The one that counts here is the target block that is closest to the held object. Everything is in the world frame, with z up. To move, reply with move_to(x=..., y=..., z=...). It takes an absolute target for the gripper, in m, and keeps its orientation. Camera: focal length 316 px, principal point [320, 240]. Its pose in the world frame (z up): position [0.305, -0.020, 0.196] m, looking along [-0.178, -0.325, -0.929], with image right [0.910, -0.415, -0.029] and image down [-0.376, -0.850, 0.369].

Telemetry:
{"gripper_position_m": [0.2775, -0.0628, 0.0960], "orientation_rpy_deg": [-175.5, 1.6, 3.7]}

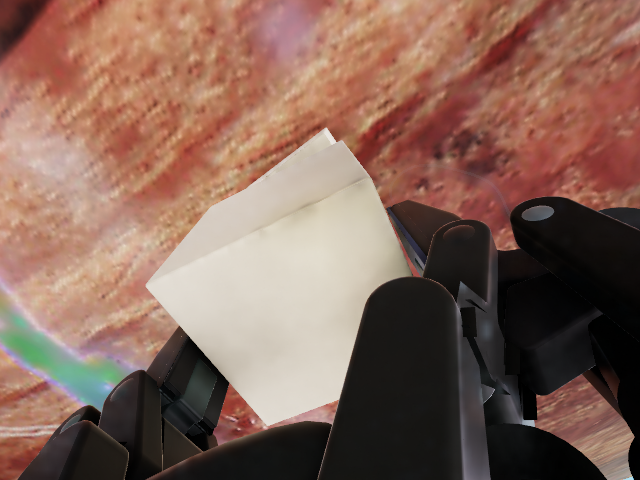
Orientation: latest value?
[-175.5, 1.6, 3.7]

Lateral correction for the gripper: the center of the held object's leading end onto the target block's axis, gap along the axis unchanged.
move_to(x=0.2777, y=-0.0630, z=0.0960)
